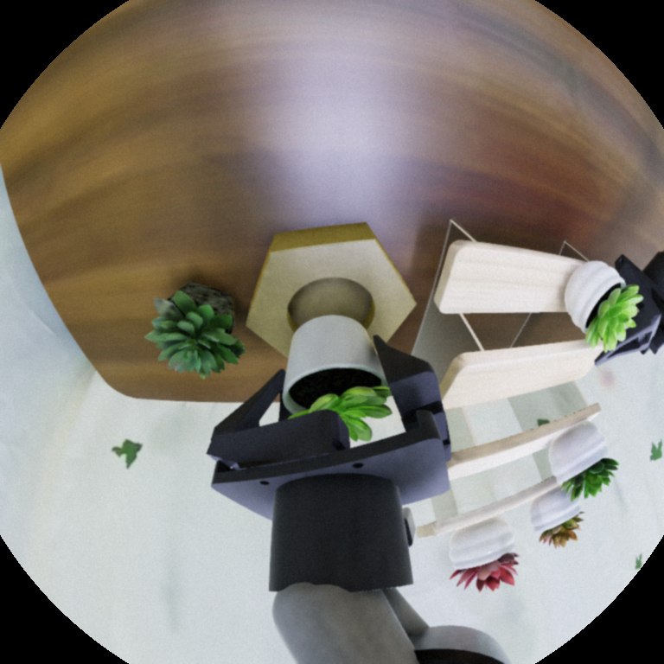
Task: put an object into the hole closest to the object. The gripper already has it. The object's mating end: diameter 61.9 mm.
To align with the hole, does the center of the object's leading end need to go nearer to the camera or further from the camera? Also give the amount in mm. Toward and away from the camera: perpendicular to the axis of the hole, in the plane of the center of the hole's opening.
nearer, 19.1 mm
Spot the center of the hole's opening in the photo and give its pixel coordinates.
[331, 314]
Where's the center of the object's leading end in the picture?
[330, 343]
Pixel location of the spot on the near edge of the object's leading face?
[326, 314]
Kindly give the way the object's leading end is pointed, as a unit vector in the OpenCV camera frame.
[-0.09, -0.69, 0.72]
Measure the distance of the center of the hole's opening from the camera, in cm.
20.2 cm
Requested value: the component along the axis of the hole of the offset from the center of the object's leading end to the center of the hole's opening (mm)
10.7 mm
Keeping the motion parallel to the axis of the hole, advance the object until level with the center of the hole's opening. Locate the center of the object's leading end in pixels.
[328, 333]
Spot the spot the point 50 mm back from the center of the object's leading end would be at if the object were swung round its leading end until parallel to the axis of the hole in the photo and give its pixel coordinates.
[336, 398]
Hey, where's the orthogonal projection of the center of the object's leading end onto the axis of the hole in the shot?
[332, 324]
